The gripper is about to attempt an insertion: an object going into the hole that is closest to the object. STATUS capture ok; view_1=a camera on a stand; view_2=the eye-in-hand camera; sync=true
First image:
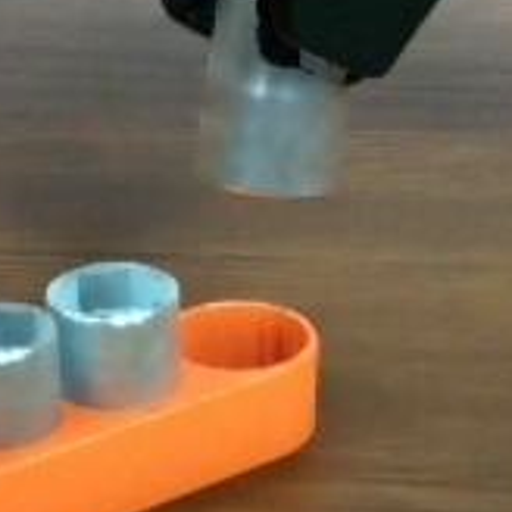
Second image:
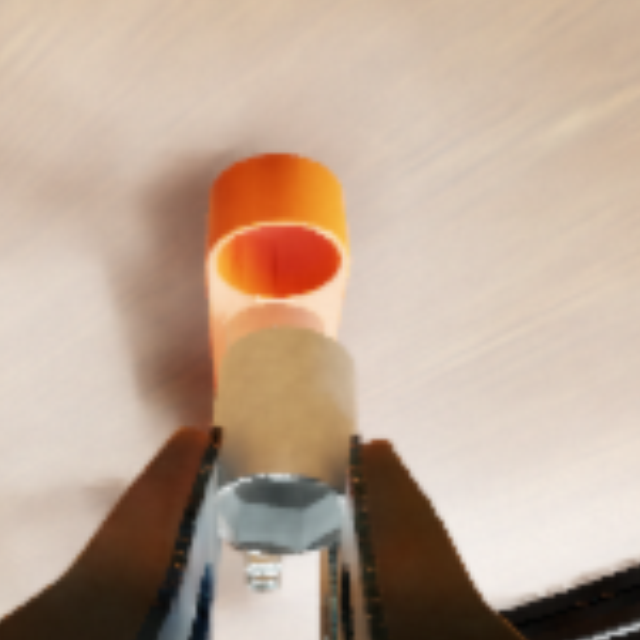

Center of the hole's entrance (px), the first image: (238, 335)
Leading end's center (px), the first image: (264, 184)
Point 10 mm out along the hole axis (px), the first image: (237, 256)
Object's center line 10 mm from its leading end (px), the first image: (277, 93)
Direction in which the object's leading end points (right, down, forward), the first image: [-0.14, 0.95, 0.29]
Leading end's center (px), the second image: (287, 371)
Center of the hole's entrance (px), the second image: (278, 263)
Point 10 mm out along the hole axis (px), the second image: (280, 329)
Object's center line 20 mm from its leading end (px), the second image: (281, 513)
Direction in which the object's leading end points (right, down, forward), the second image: [0.02, -0.61, 0.79]
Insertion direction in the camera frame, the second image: [-0.04, -0.78, 0.63]
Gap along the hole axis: 17.9 mm
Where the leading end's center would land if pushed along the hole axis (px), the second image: (282, 247)
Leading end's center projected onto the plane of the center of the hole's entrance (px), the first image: (265, 328)

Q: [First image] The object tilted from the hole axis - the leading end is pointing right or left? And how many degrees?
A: Left, 8°

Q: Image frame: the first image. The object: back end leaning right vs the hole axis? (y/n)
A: Yes

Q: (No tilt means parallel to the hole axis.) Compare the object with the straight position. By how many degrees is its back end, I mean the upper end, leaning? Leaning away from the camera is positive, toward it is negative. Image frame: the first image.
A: +11°

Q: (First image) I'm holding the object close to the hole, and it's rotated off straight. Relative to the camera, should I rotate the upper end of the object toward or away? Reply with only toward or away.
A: toward

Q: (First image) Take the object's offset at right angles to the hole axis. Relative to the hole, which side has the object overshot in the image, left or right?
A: Right

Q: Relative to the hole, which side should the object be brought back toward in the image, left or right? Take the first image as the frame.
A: Left

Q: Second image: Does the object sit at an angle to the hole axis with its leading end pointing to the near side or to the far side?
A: Far side

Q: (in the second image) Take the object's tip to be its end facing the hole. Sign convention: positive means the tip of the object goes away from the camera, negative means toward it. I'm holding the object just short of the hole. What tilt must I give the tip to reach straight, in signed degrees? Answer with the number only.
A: -14
